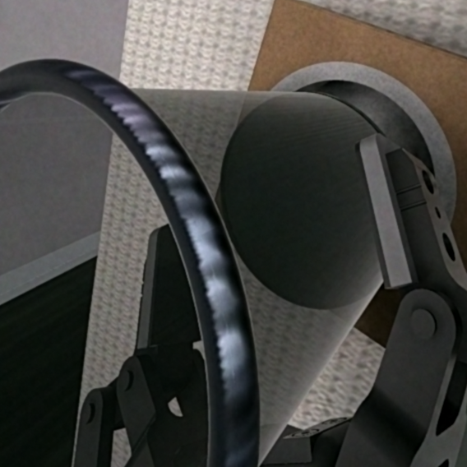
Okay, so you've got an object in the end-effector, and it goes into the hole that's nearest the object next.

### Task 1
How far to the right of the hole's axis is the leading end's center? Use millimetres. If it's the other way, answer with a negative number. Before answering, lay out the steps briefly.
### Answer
Leading end at (306, 194), hole at (337, 173)
Gap along the axis ≈ 24.0 mm
Pushed straight in, it lands at (330, 176)
Its miss has a component of 7.9 px to the left
Scale that way ≈ 2.1 px/mm
Offset = 7.9 / 2.1 = 3.8 mm
Answer: -3.8
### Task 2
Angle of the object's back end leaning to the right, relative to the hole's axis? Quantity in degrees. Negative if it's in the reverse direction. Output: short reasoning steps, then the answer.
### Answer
Leading end at (306, 194)
50 mm back along its center line: (219, 236)
If it were straight, that would be at (225, 255)
The difference has a component of 7.5 px to the left
At about 3.04 px/mm, that's 7.5 / 3.04 = 2.5 mm
Its back end leans asin(2.5 / 50) = 3° that way, so its leading end points to the right
Answer: -3
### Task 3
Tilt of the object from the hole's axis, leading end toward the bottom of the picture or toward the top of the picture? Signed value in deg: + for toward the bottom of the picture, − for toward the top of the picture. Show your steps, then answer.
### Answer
Leading end at (306, 194)
50 mm back along its center line: (219, 236)
If it were straight, that would be at (225, 255)
The difference has a component of 16.6 px toward the top of the picture
At about 3.57 px/mm, that's 16.6 / 3.57 = 4.6 mm
Its back end leans asin(4.6 / 50) = 5° that way, so its leading end points toward the bottom of the picture
Answer: +5
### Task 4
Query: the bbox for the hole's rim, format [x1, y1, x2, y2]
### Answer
[258, 79, 435, 267]
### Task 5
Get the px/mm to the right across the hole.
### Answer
2.1
